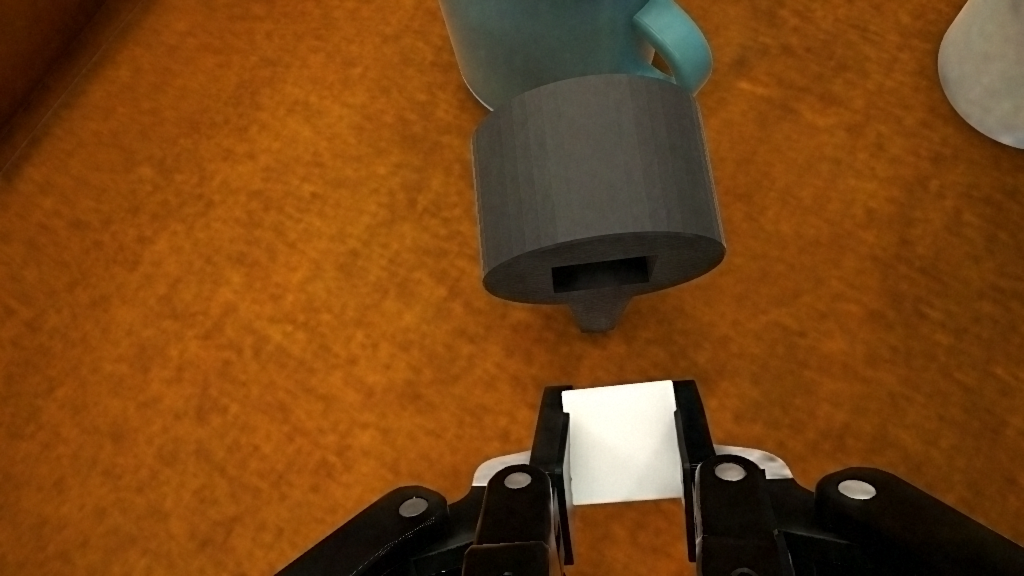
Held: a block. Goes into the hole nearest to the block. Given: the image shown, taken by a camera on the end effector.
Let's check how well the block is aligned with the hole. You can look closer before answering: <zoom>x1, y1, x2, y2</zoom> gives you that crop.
<zoom>440, 190, 790, 540</zoom>
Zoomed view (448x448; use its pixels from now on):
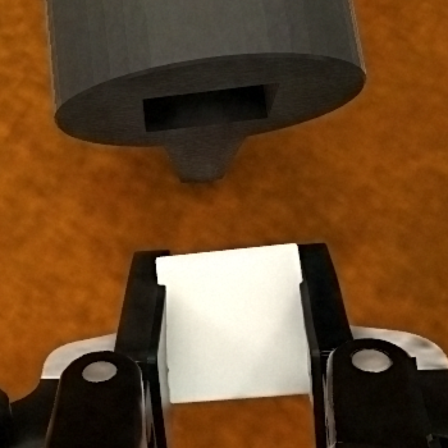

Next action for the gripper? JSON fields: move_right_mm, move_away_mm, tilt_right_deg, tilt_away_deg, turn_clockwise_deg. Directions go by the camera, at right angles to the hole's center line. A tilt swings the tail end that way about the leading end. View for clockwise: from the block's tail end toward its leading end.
{"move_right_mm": -0.2, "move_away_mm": -2.0, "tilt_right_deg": 1, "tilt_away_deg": 1, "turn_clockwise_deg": 5}

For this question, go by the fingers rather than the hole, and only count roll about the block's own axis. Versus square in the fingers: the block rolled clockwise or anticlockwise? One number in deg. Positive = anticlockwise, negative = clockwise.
0.4

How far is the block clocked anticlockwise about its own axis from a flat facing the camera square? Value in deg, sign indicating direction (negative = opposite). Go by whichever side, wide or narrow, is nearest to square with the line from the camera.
2.2

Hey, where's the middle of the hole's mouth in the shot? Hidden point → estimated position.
(207, 109)

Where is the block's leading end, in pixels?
(228, 256)

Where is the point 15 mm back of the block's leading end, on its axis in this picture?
(238, 340)

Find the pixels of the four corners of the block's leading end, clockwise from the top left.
(154, 257), (297, 242), (293, 256), (171, 268)

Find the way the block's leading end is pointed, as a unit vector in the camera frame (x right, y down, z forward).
[-0.08, -0.96, 0.26]

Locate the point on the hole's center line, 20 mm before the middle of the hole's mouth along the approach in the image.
(221, 212)

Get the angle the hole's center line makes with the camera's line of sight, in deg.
75.1°

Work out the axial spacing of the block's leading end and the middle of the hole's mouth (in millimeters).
28 mm

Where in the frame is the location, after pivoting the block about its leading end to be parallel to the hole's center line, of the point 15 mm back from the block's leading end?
(239, 340)

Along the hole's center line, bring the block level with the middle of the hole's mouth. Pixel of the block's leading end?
(209, 111)
